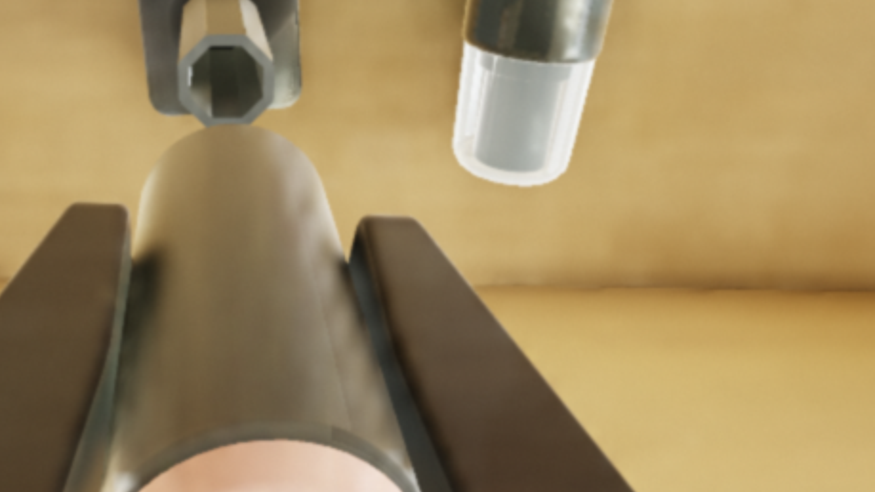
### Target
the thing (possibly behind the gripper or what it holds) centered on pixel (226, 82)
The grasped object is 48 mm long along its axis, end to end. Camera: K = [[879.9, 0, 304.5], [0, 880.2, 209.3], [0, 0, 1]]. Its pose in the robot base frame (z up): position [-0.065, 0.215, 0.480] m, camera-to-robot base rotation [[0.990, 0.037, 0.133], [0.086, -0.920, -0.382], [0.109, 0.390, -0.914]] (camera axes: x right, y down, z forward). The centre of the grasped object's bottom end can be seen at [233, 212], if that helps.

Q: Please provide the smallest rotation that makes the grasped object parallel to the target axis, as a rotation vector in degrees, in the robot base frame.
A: [0, 0, 0]
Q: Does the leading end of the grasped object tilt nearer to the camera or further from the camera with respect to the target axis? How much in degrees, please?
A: 0°
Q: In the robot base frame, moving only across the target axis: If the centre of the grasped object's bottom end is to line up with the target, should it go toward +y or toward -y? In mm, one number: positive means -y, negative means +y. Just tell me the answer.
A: -3
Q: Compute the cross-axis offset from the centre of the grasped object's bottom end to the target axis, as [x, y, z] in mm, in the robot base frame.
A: [0.1, 3.2, 0.0]
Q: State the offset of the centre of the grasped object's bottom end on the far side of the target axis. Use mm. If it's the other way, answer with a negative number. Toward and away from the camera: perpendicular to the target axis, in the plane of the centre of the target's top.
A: 3
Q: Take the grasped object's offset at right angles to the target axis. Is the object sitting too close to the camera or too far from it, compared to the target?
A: Too far
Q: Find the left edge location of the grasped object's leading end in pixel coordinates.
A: [140, 221]
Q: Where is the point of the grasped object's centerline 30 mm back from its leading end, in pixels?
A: [250, 406]
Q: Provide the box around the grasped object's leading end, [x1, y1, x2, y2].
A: [139, 123, 325, 294]
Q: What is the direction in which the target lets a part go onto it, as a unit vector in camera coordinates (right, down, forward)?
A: [-0.11, -0.39, 0.91]
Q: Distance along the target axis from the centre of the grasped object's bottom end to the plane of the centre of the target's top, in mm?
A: Unclear when looking along the axis: about 33 to 45 mm. A look from the side would settle it.
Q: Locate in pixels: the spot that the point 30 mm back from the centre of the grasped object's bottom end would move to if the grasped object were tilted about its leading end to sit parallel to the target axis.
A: [250, 405]
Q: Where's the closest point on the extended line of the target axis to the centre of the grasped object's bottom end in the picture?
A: [236, 179]
